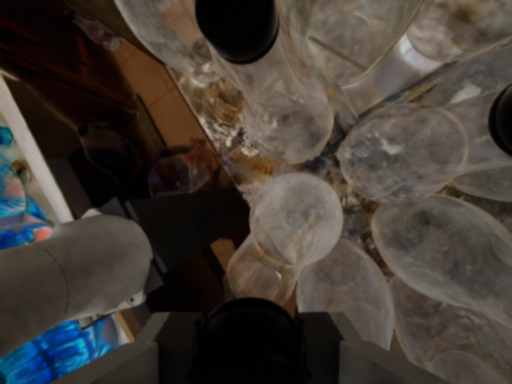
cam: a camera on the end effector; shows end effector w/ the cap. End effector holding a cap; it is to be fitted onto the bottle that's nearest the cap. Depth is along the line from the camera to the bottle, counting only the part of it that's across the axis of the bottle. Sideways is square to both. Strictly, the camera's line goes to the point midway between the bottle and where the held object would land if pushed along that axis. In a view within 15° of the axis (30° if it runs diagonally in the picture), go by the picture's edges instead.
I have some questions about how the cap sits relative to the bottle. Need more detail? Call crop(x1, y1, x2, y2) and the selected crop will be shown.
crop(180, 184, 380, 384)
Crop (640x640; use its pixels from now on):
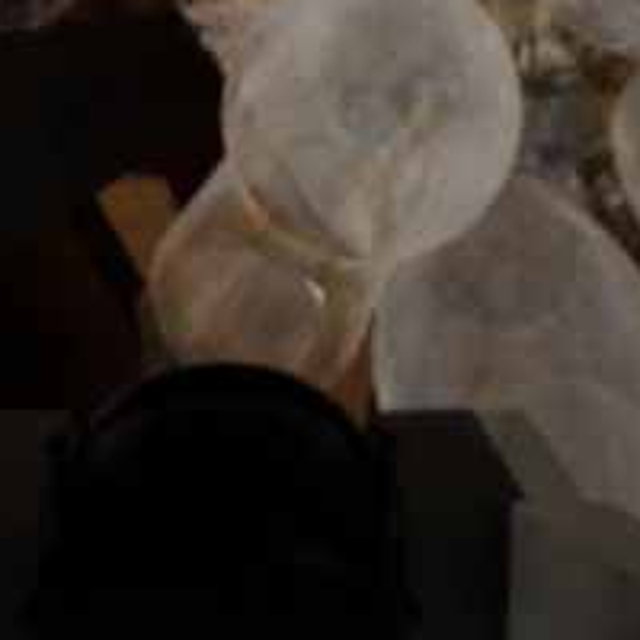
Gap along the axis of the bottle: 16.6 mm
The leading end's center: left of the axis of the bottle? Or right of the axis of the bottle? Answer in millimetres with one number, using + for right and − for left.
6.2
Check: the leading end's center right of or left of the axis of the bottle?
Right
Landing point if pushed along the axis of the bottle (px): [259, 400]
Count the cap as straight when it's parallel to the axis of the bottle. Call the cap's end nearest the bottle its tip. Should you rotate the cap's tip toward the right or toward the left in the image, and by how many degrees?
Toward the right, 20°
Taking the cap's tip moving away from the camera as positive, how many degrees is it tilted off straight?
-8°
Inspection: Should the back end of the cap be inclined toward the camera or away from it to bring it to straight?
The back end should be inclined 8° toward the camera.
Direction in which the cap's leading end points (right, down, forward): [-0.02, -0.32, 0.95]
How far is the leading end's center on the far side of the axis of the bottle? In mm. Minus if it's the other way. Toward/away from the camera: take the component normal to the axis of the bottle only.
5.3
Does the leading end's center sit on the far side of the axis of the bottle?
Yes
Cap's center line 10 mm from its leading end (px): [222, 580]
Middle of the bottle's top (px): [231, 336]
